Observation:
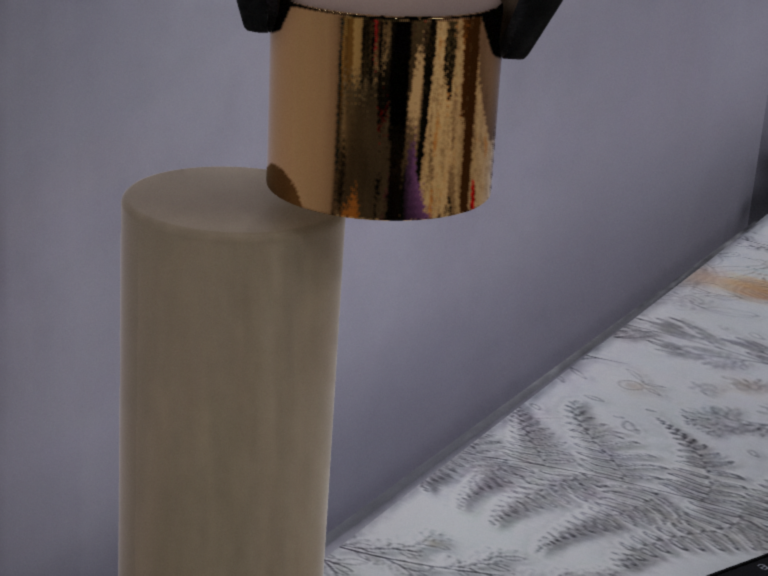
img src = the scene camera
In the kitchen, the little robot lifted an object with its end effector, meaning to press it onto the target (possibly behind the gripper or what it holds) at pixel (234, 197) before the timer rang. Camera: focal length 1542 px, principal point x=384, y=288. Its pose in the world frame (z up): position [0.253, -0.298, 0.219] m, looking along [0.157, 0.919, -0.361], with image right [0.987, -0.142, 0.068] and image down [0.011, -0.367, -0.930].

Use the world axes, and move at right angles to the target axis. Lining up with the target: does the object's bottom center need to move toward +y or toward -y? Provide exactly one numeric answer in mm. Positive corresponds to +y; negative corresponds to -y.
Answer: 6.4
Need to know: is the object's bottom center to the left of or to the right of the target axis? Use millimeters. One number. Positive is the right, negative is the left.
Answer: 27.4
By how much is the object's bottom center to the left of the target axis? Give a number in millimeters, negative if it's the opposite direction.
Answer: -27.4
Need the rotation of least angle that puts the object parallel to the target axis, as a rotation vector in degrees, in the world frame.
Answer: [0, 1, 0]
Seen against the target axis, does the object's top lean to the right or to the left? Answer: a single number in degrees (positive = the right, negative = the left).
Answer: -1.0
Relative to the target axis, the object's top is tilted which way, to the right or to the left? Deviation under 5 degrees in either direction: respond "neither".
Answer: neither
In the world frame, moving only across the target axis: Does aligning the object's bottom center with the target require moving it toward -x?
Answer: yes
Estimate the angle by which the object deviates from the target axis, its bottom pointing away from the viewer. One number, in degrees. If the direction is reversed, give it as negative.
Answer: 0.0
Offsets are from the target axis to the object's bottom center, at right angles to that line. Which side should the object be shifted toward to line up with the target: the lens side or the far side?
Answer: the far side
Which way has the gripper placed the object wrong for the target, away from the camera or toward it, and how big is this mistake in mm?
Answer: Toward the camera, 3.4 mm.
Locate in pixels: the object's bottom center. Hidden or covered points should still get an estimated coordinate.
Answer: x=378, y=184
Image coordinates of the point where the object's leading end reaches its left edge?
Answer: x=266, y=180
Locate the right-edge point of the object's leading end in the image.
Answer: x=490, y=189
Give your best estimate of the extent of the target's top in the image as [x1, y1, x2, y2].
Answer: [123, 164, 345, 234]
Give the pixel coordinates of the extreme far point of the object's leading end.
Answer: x=375, y=153
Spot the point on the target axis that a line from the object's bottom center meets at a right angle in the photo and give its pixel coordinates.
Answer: x=235, y=171
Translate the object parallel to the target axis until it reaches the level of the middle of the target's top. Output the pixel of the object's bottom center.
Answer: x=377, y=210
